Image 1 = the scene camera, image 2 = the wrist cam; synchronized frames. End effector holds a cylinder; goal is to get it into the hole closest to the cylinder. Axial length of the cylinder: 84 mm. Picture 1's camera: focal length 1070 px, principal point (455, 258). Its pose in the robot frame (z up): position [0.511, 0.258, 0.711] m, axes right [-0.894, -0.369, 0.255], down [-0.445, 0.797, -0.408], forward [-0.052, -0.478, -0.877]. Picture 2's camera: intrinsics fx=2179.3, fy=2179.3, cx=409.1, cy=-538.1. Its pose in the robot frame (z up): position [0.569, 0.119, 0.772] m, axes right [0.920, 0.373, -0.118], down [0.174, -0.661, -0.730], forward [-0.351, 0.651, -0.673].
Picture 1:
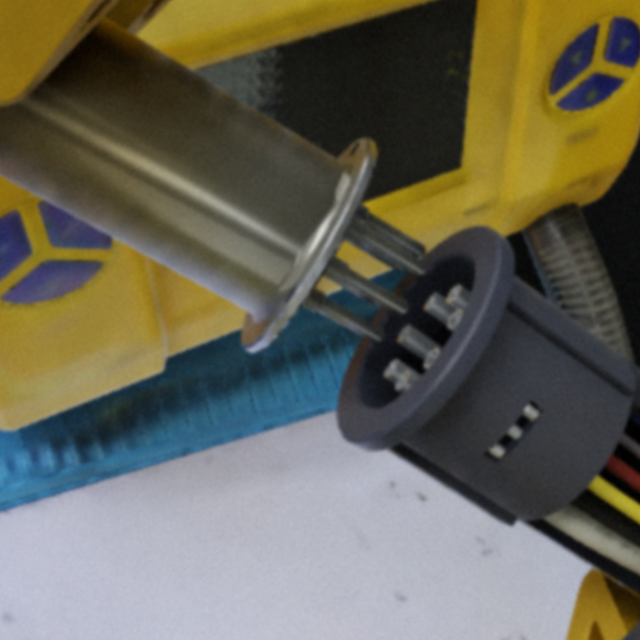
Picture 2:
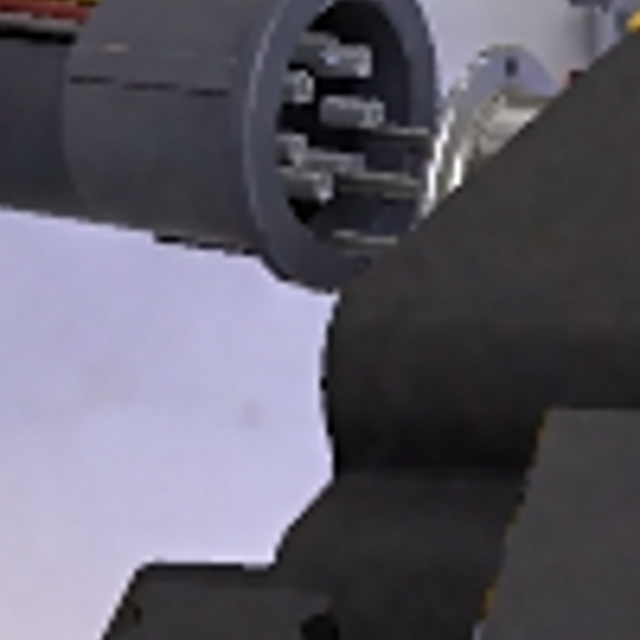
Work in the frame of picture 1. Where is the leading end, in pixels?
(400, 296)
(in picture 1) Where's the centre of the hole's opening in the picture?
(413, 328)
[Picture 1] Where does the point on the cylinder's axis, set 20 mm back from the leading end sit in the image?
(257, 214)
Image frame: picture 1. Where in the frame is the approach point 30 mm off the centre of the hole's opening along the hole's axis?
(198, 180)
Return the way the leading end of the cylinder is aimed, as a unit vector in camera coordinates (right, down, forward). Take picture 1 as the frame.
[0.82, 0.49, 0.29]
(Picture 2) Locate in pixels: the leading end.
(365, 197)
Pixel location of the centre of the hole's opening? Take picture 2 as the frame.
(350, 118)
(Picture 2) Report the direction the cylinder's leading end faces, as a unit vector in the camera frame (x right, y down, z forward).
[-0.88, 0.05, 0.47]
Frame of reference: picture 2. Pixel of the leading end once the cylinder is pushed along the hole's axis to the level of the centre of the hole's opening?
(351, 195)
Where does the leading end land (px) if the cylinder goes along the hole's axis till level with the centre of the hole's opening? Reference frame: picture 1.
(409, 303)
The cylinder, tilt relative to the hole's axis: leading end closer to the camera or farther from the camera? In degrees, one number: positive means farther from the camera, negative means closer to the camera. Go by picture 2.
-6
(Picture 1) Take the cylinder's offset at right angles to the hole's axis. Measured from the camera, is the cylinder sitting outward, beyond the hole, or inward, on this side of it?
Outward
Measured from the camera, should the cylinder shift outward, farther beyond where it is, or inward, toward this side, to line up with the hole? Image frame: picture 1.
Inward
